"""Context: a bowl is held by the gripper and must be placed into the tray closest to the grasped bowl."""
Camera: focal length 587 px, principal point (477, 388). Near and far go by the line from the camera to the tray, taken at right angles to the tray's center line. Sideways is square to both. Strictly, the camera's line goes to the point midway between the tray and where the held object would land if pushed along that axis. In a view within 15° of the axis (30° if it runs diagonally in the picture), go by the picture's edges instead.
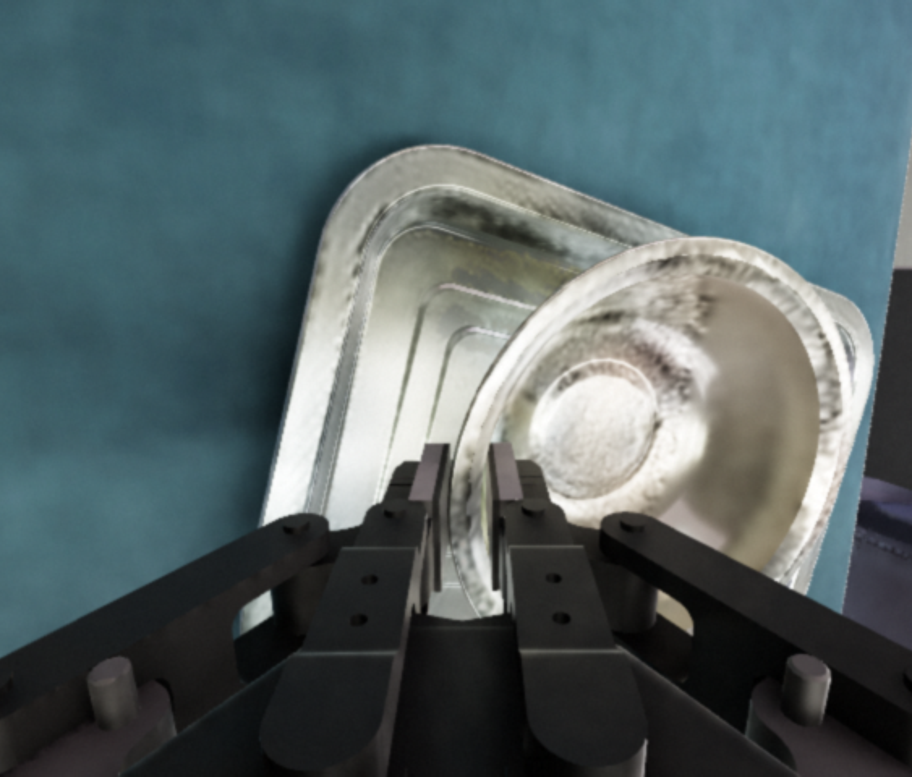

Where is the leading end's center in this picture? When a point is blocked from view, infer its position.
(595, 430)

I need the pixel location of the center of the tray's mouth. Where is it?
(625, 480)

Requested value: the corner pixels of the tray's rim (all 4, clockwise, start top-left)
(384, 161), (871, 335), (767, 668), (266, 690)

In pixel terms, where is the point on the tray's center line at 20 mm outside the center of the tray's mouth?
(662, 499)

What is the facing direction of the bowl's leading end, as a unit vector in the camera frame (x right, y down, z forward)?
[-0.33, -0.25, 0.91]

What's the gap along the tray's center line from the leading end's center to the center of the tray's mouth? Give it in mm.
4.9 mm

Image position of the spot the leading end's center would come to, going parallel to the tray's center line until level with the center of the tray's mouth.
(587, 427)

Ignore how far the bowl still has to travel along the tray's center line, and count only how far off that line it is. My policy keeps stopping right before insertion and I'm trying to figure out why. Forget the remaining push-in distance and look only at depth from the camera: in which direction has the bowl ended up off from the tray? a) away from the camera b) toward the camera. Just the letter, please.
b

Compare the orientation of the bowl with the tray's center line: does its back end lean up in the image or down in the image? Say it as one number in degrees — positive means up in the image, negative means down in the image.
-4.8

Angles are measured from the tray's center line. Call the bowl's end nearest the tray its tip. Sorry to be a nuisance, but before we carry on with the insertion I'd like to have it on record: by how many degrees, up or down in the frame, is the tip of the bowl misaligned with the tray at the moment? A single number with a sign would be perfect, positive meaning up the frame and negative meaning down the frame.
+4.8°

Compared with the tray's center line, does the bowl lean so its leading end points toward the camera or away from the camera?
Away
